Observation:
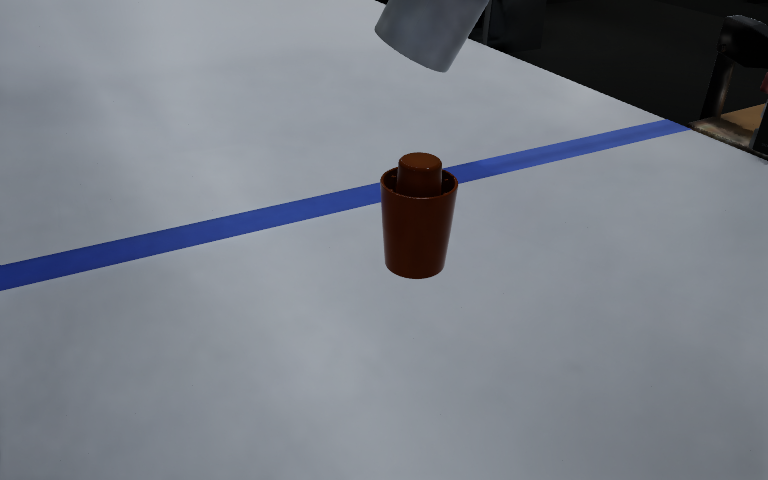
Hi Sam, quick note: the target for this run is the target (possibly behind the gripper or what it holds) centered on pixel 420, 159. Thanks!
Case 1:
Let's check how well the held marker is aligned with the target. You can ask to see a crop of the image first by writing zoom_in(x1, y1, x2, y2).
zoom_in(300, 0, 530, 230)
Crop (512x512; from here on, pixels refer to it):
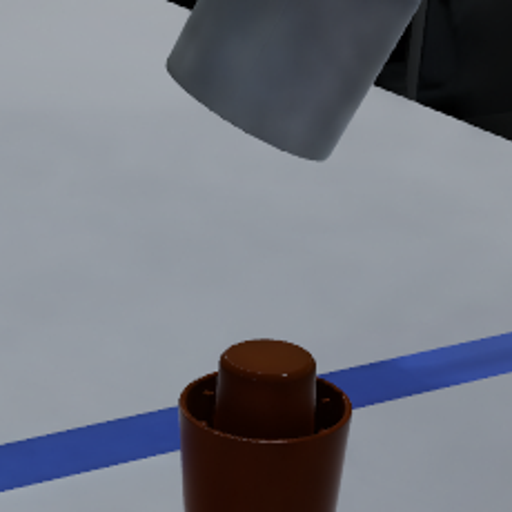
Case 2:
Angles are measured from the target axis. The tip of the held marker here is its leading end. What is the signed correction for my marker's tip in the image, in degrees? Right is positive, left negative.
27.1°
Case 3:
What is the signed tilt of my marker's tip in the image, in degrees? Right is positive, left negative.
-27.1°
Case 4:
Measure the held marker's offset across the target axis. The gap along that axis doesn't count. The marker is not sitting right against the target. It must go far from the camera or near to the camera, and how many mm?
Far from the camera, by 1 mm.
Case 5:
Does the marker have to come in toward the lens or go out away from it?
out
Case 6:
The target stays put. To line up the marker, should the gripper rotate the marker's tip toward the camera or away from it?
Rotate the tip 3.0° away from the camera.
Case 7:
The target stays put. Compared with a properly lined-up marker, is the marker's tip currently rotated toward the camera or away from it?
The tip is rotated 3.0° toward the camera.
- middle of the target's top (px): [267, 355]
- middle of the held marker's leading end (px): [246, 111]
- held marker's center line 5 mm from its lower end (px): [273, 63]
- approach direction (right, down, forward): [-0.02, 0.86, 0.51]
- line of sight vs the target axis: 66.0°
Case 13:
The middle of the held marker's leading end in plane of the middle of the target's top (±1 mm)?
no
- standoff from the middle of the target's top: 25 mm
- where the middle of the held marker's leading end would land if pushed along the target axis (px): [236, 360]
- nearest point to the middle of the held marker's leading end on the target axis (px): [281, 108]
